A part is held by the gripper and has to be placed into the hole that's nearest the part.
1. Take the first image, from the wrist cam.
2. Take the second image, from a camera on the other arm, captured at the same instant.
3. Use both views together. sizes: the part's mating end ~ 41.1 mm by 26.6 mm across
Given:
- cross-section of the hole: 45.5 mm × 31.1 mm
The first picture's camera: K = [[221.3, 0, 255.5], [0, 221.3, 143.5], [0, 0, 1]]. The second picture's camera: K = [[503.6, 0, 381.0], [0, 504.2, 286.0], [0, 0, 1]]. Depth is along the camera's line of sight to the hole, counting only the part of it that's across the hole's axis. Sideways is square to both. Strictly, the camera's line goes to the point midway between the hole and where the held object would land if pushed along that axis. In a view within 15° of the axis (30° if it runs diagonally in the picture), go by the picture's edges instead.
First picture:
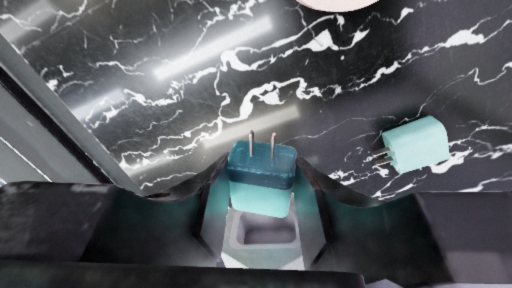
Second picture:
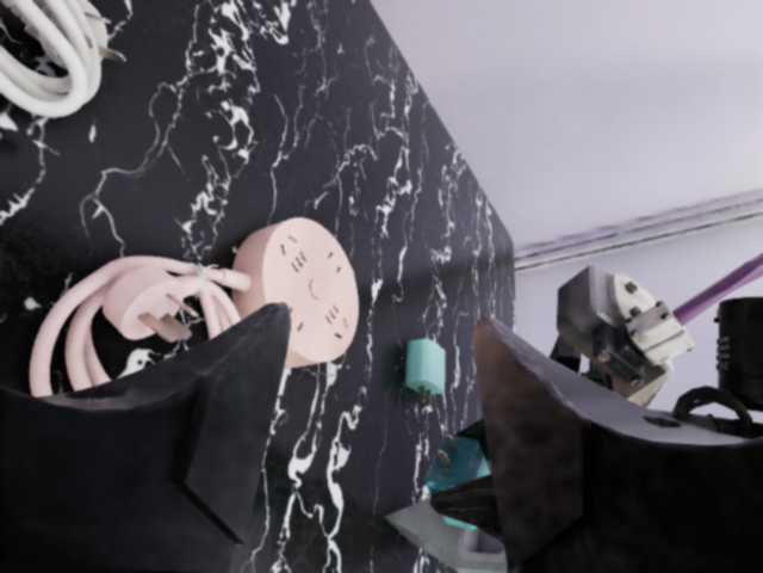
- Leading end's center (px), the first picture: (261, 200)
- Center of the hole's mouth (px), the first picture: (266, 225)
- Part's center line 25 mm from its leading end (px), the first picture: (261, 177)
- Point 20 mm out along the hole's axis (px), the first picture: (262, 208)
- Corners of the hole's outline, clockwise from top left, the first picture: (240, 211), (293, 209), (297, 243), (235, 244)
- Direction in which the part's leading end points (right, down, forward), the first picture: [0.01, 0.78, 0.62]
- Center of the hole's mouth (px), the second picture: (486, 520)
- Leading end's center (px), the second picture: (469, 502)
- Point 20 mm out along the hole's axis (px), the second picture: (476, 506)
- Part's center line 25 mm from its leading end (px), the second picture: (459, 479)
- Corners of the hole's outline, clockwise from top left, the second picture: (470, 489), (510, 489), (504, 554), (462, 551)
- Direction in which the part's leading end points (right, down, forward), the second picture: [0.35, 0.82, 0.46]
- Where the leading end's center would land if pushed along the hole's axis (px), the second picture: (483, 519)
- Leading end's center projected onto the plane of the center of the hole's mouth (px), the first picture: (266, 223)

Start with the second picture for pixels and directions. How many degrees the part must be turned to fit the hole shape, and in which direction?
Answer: 8.6° counterclockwise

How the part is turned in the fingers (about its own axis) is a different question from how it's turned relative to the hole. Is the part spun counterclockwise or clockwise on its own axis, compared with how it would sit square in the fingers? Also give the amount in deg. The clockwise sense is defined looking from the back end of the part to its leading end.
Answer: Clockwise, 10.5°

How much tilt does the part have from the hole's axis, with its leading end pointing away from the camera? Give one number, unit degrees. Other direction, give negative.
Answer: -2.1

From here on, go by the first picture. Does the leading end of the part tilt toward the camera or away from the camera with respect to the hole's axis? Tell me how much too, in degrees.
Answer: Away, 7.7°
